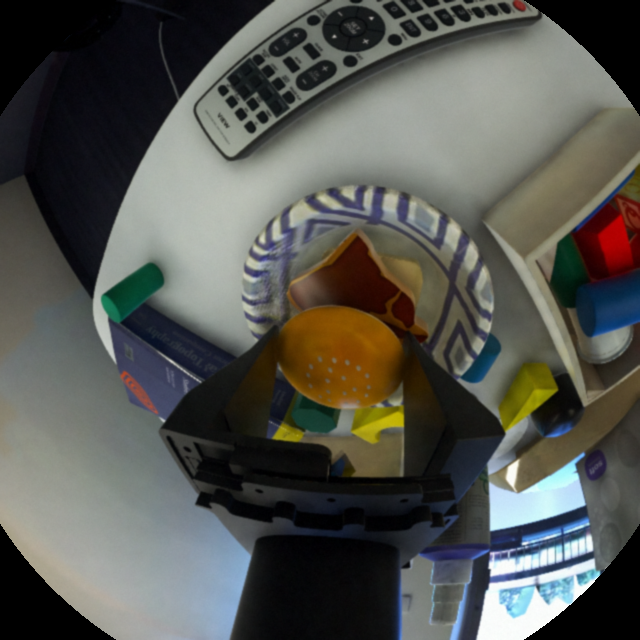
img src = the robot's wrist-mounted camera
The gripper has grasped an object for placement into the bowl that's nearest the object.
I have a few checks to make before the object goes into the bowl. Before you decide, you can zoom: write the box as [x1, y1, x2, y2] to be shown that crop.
[190, 60, 570, 440]
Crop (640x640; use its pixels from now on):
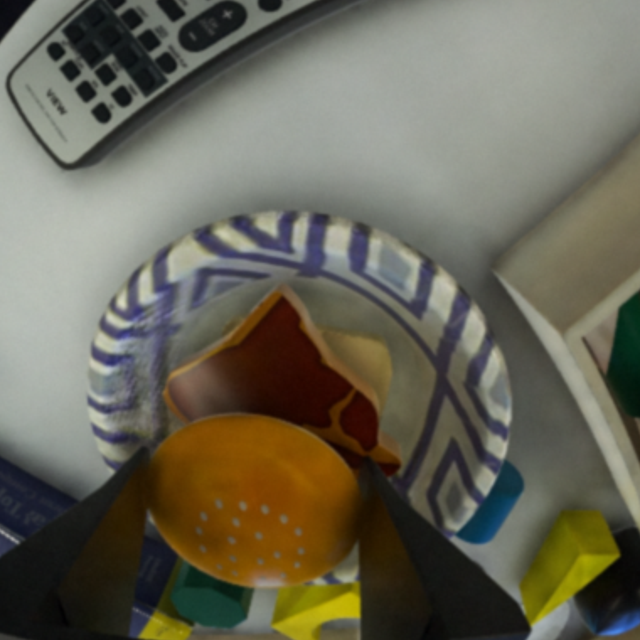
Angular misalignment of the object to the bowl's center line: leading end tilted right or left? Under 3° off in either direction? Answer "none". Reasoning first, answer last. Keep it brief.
Leading end at (253, 499)
20 mm back along its center line: (241, 543)
If it were straight, that would be at (240, 542)
The difference has a component of 1.1 px right
At about 3.25 px/mm, that's 1.1 / 3.25 = 0.3 mm
Its rear end leans asin(0.3 / 20) = 1° that way, so its leading end points left
=> none
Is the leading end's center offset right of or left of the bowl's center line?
Left
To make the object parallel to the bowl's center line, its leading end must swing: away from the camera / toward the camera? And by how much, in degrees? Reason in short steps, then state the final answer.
Leading end at (253, 499)
20 mm back along its center line: (241, 543)
If it were straight, that would be at (240, 542)
The difference has a component of 0.5 px away from the camera
At about 2.05 px/mm, that's 0.5 / 2.05 = 0.2 mm
Its rear end leans asin(0.2 / 20) = 1° that way, so its leading end points toward the camera
=> Away, 1°
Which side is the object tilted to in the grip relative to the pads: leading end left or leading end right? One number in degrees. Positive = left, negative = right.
-8
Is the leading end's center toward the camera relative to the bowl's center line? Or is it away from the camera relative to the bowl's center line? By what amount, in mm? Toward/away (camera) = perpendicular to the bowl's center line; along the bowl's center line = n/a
Away, 16.3 mm
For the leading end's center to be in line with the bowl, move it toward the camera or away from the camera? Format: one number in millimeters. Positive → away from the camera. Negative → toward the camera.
-16.3
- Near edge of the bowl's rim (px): (337, 251)
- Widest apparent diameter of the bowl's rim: 388 px
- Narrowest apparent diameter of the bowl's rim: 322 px
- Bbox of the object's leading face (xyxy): [155, 411, 358, 564]
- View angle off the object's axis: 45°
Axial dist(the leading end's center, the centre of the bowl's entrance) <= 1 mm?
No
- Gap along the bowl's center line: 9.6 mm
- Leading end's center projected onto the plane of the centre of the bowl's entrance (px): (259, 480)
